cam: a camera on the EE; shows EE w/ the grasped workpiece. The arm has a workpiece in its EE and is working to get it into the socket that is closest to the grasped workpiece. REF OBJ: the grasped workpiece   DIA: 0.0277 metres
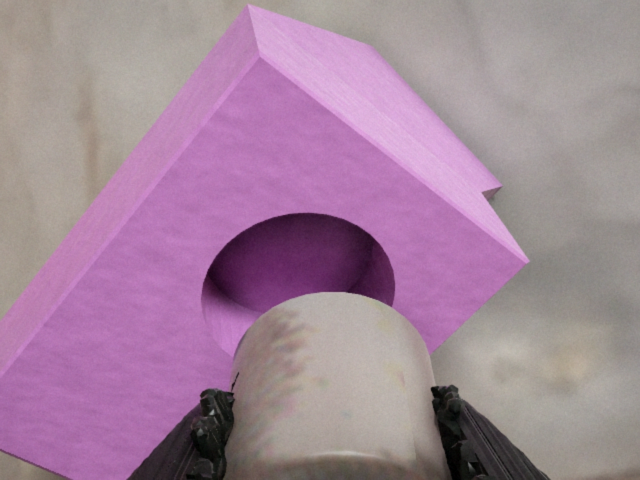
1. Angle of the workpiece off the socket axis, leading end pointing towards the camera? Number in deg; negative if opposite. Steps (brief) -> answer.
If it were straight, the workpiece would be seen about 41° from end-on
It's seen about 40° from end-on
Its back end leans 41 - 40 = 1° nearer to the camera, so its leading end points further from the camera
Answer: -1

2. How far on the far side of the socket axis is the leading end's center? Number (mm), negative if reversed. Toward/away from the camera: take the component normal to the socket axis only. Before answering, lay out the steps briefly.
Leading end at (331, 370), socket at (299, 298)
Gap along the axis ≈ 20.7 mm
Pushed straight in, it lands at (311, 288)
Its miss has a component of 7.2 px nearer to the camera
Scale that way ≈ 4.99 px/mm
Offset = 7.2 / 4.99 = 1.4 mm
Answer: -1.4

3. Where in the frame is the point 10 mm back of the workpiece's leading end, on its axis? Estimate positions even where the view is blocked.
(332, 421)

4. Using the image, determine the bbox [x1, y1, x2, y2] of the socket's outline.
[201, 213, 394, 373]

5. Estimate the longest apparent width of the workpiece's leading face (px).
197

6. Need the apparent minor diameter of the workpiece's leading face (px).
154

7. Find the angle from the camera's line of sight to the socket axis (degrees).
36

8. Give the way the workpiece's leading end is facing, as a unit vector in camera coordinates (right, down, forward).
[-0.01, -0.50, 0.87]
